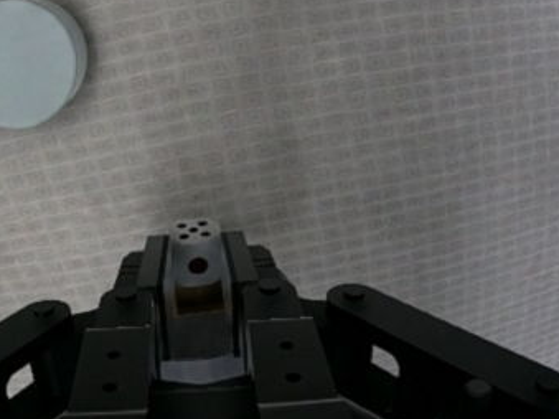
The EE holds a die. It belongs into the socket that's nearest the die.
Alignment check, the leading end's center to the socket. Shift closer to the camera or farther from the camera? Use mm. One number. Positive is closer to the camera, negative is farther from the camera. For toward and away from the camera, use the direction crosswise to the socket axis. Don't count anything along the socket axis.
-8
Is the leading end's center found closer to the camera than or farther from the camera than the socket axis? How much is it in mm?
8 mm closer
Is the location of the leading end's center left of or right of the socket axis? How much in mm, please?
1 mm right
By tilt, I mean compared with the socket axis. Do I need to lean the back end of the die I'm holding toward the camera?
No.
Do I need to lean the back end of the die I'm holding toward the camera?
No.
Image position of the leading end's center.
[196, 273]
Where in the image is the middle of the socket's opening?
[198, 297]
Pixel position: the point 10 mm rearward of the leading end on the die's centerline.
[194, 247]
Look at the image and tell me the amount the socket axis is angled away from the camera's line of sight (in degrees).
56
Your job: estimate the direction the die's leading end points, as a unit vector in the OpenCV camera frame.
[0.04, 0.90, 0.43]
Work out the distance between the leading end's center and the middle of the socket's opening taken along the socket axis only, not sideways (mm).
15
